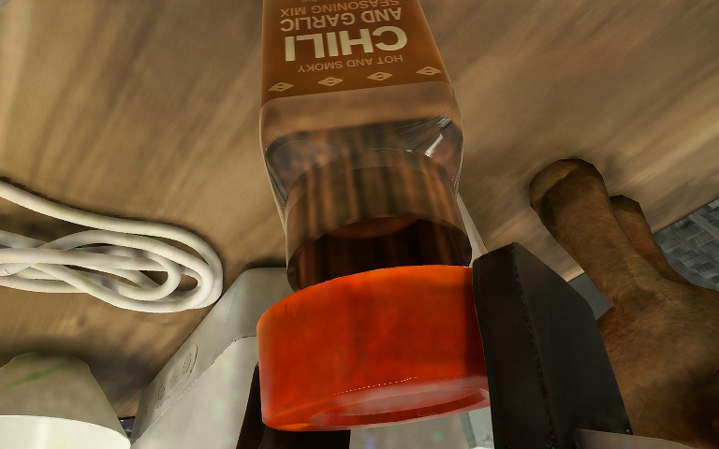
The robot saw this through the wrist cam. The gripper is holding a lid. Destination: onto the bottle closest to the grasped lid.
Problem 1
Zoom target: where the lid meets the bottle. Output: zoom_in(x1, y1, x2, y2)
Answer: zoom_in(270, 59, 660, 449)
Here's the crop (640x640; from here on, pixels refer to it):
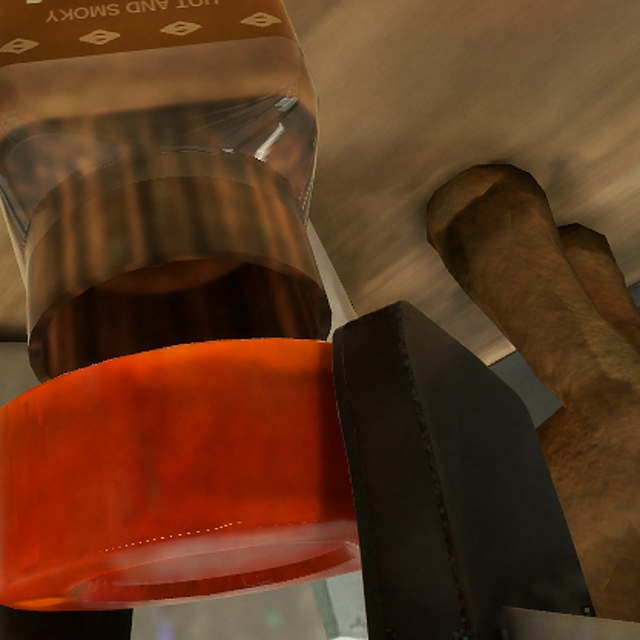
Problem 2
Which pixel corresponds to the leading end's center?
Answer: (191, 425)
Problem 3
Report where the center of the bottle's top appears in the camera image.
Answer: (180, 347)
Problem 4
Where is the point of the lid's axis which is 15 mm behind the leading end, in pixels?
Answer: (214, 573)
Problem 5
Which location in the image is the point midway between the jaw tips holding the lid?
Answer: (215, 426)
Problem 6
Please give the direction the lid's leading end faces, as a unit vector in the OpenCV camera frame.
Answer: [-0.12, -0.86, 0.49]
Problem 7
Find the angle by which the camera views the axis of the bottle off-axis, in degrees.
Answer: 58 deg
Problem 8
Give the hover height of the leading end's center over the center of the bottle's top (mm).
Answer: 13.2 mm
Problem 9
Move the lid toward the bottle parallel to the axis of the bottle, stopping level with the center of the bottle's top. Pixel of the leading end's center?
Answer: (175, 324)
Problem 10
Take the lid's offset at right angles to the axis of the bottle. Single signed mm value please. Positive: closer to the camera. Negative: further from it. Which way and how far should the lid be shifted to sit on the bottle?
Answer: -5.1
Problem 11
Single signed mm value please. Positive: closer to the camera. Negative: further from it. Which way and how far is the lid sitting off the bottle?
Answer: 5.1
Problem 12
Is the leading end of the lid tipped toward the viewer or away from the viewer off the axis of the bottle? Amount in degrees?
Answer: Toward, 9 deg
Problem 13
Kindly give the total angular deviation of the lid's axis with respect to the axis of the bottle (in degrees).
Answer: 9 deg
